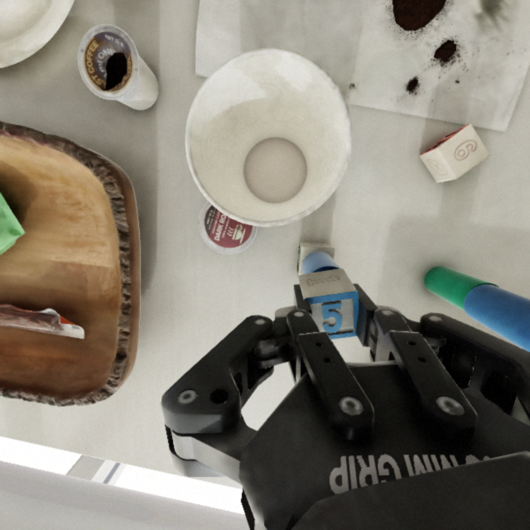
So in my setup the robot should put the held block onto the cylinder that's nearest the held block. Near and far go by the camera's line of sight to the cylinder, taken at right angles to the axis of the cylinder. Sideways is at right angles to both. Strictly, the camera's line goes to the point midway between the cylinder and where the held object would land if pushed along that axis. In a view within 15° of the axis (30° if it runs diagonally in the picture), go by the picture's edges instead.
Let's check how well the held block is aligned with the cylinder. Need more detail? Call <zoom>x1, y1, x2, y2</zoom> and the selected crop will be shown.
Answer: <zoom>270, 240, 370, 340</zoom>
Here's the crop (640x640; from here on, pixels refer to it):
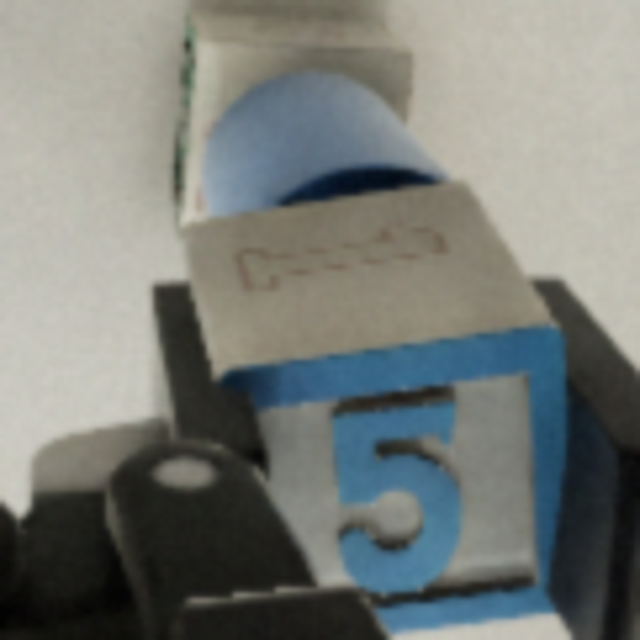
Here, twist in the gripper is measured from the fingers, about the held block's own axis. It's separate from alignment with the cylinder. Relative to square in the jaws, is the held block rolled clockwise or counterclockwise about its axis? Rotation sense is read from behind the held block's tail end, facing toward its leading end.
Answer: Counterclockwise
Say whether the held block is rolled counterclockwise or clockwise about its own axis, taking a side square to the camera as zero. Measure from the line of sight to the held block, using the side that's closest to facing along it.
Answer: Clockwise
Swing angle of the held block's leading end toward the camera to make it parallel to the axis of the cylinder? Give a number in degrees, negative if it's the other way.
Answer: -11
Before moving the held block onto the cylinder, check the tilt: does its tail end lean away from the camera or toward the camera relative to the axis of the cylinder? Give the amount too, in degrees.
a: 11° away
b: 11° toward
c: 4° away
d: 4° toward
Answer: a
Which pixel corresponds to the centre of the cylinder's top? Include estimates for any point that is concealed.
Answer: (372, 300)
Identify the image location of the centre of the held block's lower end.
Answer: (336, 329)
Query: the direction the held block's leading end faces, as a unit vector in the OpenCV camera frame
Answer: [0.02, -0.38, 0.92]
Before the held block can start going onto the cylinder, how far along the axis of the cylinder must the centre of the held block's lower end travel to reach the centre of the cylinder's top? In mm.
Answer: 5 mm
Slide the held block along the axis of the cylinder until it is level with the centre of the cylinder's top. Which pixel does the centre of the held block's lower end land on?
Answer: (330, 314)
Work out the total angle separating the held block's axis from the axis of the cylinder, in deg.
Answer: 11°
